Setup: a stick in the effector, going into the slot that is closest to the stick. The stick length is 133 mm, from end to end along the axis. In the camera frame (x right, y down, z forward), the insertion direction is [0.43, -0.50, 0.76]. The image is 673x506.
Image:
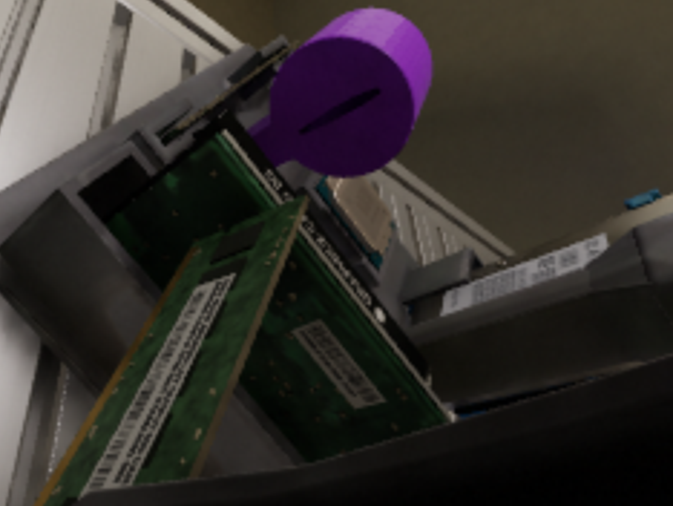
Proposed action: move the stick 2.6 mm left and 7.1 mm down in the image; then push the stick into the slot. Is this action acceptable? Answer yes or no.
No. Tilt the stick's back end 4° left and 6° up in the image, pivoting on its leading end. Then make that move, and push it straight in.
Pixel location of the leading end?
(247, 223)
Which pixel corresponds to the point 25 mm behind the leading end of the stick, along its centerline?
(203, 307)
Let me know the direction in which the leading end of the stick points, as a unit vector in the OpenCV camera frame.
[0.36, -0.60, 0.71]
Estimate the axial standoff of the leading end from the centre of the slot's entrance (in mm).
89.5
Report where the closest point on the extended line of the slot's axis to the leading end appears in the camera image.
(235, 247)
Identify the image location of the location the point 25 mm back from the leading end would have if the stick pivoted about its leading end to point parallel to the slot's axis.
(193, 292)
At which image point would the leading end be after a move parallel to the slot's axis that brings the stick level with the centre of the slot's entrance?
(347, 92)
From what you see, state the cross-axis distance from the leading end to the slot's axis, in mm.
7.6
